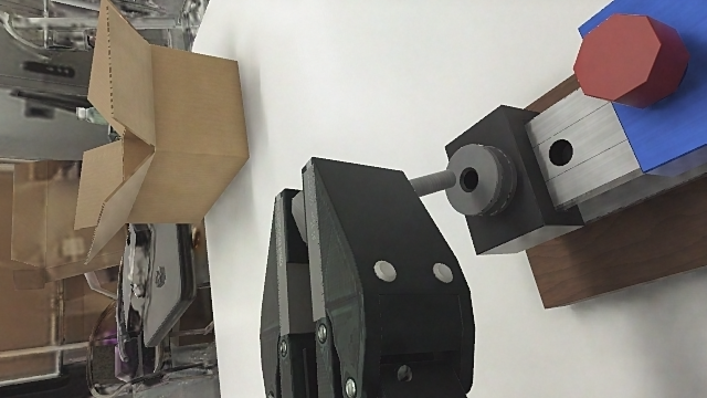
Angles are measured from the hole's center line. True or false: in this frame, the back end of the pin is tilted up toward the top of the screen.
False

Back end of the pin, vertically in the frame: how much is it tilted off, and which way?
13.7°, down

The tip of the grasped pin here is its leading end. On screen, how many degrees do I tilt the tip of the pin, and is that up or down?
13.7°, down

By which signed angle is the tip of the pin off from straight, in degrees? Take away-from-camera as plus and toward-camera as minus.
+5.3°
